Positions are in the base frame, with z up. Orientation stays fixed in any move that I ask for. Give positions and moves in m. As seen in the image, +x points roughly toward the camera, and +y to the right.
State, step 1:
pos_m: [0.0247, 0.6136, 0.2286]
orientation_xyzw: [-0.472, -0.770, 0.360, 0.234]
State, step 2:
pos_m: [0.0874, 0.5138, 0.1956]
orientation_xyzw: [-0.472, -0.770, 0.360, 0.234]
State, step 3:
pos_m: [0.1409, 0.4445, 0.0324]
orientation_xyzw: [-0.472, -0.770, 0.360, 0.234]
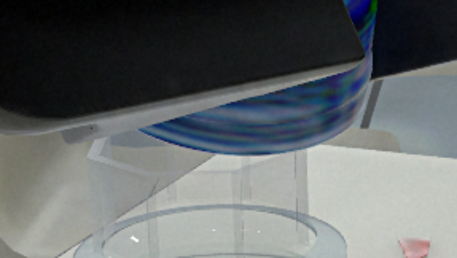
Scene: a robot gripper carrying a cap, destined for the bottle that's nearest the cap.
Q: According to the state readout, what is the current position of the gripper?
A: [0.1409, 0.4445, 0.0324]

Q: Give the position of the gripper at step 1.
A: [0.0247, 0.6136, 0.2286]
